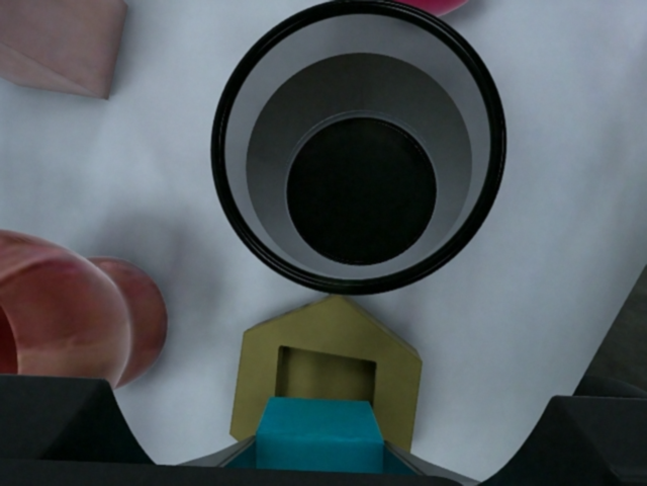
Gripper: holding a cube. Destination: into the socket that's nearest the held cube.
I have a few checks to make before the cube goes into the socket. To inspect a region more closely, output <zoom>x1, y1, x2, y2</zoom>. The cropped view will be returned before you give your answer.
<zoom>210, 256, 440, 486</zoom>
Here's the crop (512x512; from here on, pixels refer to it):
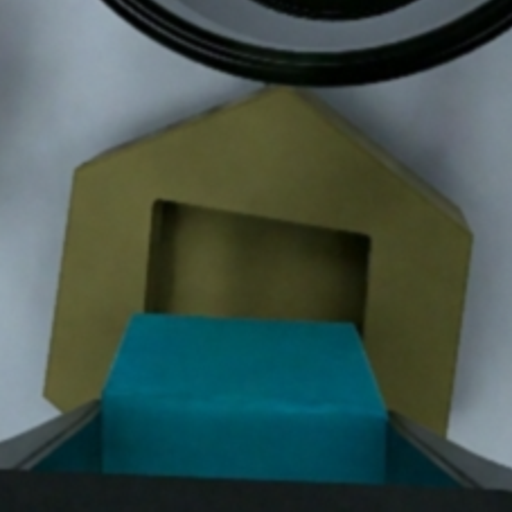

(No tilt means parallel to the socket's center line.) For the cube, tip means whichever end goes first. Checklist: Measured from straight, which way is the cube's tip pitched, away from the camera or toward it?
The tip is pitched 4° away from the camera.

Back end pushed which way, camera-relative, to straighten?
Away from the camera.

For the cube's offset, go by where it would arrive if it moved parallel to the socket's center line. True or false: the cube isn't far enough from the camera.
False

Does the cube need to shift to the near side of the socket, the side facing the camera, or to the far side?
near

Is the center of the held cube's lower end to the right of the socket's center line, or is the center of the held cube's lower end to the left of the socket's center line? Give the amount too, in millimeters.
3.7 mm right

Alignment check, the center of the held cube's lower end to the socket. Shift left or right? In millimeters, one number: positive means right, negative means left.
-3.7

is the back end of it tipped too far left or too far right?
right

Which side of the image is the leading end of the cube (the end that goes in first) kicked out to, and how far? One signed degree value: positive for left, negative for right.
8°

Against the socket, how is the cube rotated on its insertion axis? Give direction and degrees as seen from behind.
Anticlockwise 4°

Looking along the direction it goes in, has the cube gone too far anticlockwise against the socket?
Yes
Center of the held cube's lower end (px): x=242, y=420
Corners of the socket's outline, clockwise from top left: x=154, y=198, x=381, y=236, x=353, y=442, x=127, y=398
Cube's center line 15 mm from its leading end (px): x=244, y=458
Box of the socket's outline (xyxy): [127, 198, 381, 442]
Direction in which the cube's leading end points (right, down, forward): [-0.04, 0.05, 1.00]
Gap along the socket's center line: 20.1 mm
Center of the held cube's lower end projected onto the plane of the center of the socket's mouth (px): x=253, y=376
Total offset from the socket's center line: 12.3 mm
